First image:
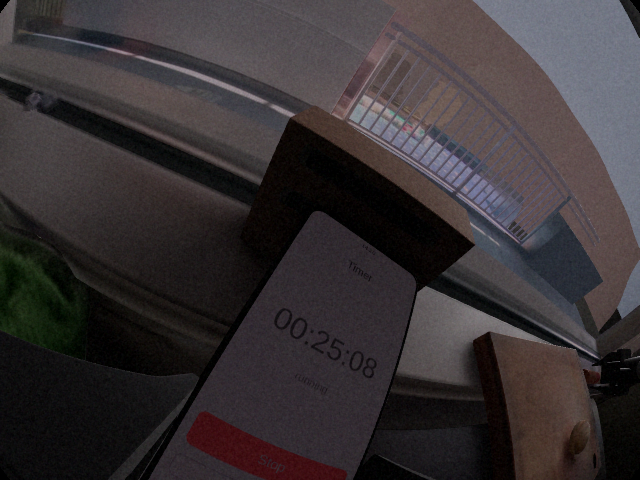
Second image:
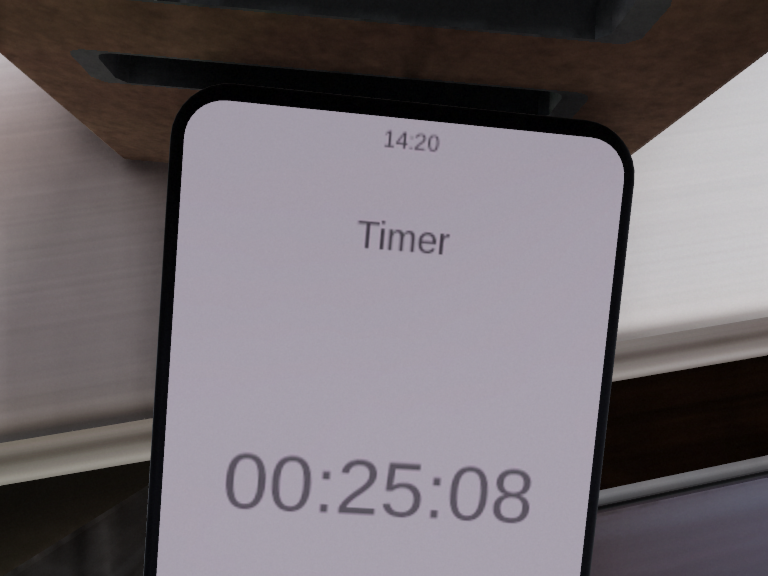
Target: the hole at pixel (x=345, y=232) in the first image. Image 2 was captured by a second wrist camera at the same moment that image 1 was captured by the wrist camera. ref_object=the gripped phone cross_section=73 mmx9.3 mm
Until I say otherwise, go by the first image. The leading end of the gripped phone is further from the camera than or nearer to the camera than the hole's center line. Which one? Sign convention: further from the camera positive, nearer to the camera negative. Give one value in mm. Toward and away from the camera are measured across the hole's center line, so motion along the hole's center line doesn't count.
+0.1

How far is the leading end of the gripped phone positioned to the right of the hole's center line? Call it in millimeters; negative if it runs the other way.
+13.5

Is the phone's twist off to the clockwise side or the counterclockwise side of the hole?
clockwise

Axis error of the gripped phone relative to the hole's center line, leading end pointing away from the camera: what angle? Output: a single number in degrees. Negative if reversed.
-10
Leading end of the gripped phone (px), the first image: [366, 244]
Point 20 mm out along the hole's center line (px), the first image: [335, 255]
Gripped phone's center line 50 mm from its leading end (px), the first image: [333, 325]
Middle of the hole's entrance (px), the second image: [333, 87]
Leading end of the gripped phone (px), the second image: [411, 106]
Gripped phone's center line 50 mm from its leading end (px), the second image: [384, 412]
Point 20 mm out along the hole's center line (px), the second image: [323, 204]
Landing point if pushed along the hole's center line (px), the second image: [413, 83]
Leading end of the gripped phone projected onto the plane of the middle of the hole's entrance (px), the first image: [368, 240]

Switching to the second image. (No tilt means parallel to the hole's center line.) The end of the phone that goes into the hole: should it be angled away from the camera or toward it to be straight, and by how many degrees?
Away from the camera, 11°

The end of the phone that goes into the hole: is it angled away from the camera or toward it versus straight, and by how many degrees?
Toward the camera, 11°
